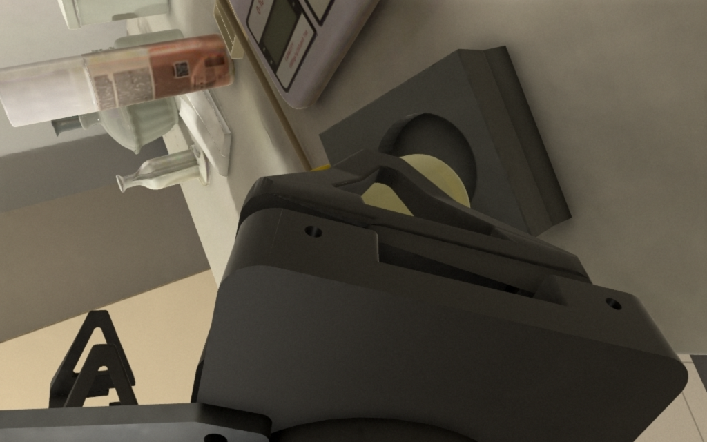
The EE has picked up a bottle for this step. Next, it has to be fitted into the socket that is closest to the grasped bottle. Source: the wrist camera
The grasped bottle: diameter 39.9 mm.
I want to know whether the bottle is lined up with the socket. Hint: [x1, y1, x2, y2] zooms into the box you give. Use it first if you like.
[270, 70, 610, 410]
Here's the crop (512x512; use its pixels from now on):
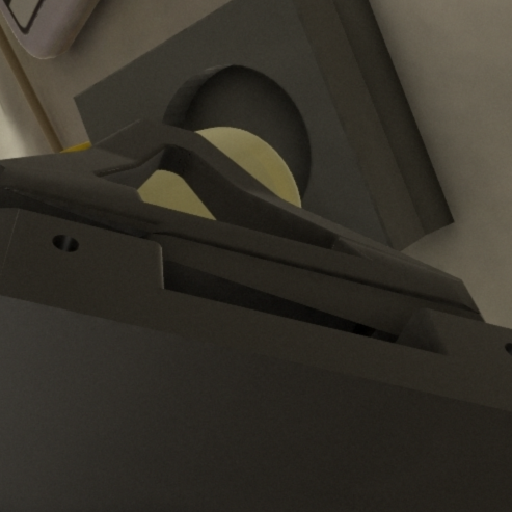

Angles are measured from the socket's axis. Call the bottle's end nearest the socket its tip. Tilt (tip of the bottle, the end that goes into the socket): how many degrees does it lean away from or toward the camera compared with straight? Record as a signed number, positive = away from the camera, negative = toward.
-4°

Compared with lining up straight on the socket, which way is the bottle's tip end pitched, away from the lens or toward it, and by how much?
Toward the lens, 4°

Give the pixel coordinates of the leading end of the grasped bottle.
(234, 206)

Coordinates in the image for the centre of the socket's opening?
(229, 154)

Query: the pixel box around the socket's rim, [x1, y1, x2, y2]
[159, 64, 311, 239]

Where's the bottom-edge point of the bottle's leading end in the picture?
(258, 282)

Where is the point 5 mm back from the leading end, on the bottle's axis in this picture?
(222, 210)

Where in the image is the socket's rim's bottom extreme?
(257, 238)

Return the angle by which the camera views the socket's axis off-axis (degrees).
33 degrees

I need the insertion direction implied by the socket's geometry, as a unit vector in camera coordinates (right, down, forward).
[0.63, -0.22, 0.75]

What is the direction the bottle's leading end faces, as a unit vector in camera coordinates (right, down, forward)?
[0.67, -0.23, 0.70]

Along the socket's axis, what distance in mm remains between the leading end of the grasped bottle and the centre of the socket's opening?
6 mm

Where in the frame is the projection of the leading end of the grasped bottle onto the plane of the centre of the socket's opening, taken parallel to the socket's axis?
(246, 201)

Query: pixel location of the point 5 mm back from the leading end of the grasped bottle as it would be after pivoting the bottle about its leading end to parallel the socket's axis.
(223, 210)
